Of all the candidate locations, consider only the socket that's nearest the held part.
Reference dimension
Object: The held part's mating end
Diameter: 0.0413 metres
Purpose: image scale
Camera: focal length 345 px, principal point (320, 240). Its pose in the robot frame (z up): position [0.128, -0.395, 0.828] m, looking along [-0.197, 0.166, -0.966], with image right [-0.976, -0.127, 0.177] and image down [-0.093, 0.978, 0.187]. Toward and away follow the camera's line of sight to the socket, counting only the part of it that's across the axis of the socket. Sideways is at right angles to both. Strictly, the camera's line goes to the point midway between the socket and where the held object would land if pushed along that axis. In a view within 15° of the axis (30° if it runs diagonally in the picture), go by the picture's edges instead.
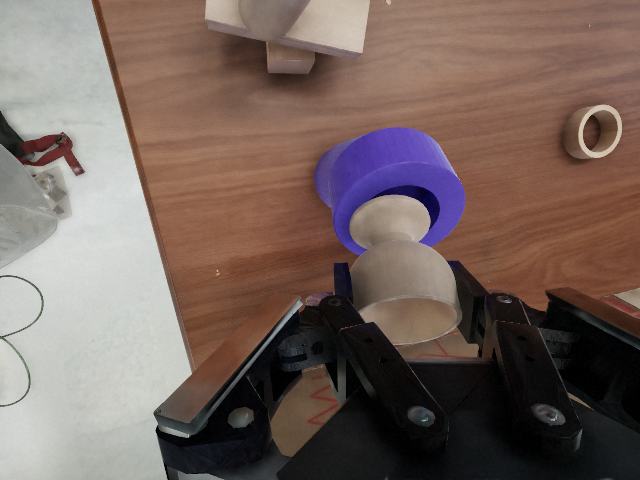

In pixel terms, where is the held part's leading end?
(388, 222)

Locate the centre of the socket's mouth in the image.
(398, 217)

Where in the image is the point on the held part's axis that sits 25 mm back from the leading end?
(394, 260)

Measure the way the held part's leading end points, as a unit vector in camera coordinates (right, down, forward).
[0.01, -0.77, 0.63]

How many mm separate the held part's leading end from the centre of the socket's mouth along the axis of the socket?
4.3 mm

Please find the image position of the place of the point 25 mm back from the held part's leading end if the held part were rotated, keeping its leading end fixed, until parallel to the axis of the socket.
(399, 258)

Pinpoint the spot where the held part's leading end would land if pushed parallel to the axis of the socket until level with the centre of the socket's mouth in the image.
(386, 216)

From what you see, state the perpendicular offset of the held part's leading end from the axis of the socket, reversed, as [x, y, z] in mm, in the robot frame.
[-6.8, -0.1, 0.1]

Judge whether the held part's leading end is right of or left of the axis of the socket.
Left

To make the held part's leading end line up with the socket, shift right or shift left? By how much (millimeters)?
Right, 5.8 mm

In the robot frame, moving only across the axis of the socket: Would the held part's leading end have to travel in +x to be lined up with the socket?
No

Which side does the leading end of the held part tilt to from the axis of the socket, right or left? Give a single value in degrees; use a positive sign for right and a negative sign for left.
+6

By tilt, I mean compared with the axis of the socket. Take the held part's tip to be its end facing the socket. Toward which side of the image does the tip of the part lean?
Right

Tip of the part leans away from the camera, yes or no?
No

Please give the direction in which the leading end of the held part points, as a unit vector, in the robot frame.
[-0.06, -0.65, -0.75]

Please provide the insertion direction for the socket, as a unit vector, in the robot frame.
[0.00, -0.58, -0.81]

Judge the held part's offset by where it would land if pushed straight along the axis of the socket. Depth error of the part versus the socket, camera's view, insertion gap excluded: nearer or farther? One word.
nearer

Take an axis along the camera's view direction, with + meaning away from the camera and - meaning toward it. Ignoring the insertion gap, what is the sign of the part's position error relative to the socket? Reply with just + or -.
-
